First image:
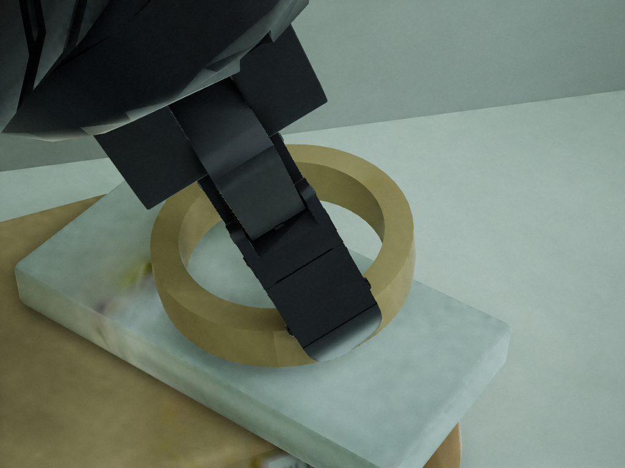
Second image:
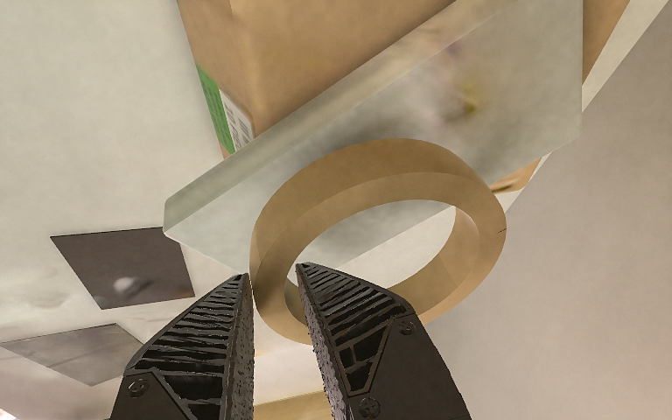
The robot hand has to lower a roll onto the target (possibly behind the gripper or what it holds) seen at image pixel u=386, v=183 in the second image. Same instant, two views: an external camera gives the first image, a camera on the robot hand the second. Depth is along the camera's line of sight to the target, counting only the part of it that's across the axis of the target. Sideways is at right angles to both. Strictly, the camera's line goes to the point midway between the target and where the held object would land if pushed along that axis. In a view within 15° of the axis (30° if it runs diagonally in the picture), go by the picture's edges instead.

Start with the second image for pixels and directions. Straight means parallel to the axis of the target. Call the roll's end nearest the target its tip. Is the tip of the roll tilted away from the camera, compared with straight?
Yes

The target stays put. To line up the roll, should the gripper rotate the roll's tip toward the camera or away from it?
Rotate the tip 6.3° toward the camera.

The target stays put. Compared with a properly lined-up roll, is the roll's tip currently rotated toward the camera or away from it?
The tip is rotated 6.3° away from the camera.

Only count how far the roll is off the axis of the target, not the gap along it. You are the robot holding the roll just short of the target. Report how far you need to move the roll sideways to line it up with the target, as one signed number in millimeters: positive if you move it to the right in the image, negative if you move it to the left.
+16.6 mm
